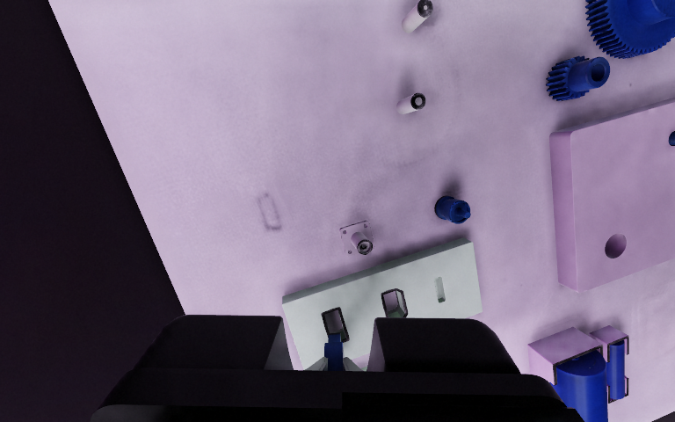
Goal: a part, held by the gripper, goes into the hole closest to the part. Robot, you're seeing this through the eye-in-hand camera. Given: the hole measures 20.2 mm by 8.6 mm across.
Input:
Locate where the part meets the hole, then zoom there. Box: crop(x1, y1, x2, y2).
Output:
crop(290, 280, 410, 400)
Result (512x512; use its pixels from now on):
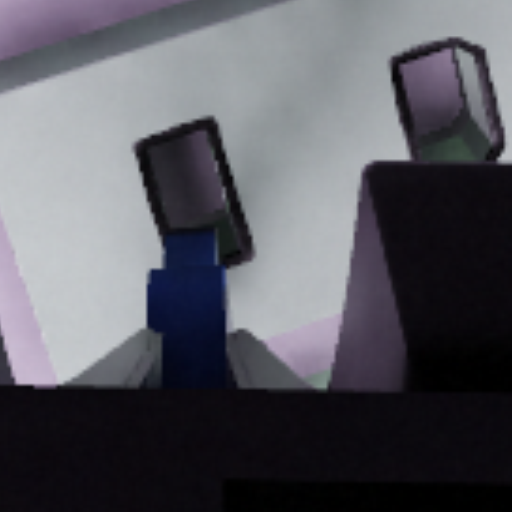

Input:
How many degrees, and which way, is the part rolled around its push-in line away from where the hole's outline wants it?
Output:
8° clockwise.

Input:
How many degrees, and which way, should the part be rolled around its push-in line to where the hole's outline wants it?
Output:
8° counterclockwise.

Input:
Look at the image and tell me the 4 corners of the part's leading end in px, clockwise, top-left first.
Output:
[165, 229], [214, 225], [229, 340], [180, 343]

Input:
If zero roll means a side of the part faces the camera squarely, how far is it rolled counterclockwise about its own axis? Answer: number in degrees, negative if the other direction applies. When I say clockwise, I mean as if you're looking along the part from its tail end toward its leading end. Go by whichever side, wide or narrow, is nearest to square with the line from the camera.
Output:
8

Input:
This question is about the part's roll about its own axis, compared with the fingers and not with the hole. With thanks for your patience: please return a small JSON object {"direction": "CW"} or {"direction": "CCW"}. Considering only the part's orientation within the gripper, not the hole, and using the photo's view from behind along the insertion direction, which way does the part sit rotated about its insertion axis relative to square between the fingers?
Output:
{"direction": "CCW"}

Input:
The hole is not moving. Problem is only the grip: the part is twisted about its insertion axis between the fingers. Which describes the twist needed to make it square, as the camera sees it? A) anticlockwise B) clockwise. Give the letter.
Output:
B

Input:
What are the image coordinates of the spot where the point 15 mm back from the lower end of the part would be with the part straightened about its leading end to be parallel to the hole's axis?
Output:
[220, 367]

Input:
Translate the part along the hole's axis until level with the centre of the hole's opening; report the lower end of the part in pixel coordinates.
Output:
[190, 261]

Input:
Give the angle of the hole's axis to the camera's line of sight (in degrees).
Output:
35°

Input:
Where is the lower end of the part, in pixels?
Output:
[197, 285]

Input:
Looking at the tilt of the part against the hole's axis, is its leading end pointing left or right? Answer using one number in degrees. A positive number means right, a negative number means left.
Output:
12

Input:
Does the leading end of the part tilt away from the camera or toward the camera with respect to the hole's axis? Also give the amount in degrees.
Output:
Toward, 1°

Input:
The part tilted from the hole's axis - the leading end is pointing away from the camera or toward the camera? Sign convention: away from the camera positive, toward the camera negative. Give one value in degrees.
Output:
-1

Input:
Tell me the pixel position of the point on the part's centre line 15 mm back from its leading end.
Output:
[194, 376]

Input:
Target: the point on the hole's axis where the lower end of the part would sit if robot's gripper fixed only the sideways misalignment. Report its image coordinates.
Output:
[201, 224]

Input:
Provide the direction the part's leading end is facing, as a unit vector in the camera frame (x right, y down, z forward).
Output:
[0.02, -0.28, 0.96]

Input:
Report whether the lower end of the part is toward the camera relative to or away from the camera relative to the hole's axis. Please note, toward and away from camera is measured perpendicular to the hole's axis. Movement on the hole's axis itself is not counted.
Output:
Away

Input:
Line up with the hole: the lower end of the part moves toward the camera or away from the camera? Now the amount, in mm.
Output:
Toward, 9 mm

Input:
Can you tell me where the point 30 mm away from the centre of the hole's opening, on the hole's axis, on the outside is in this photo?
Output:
[243, 361]

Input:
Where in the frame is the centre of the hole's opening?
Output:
[194, 201]
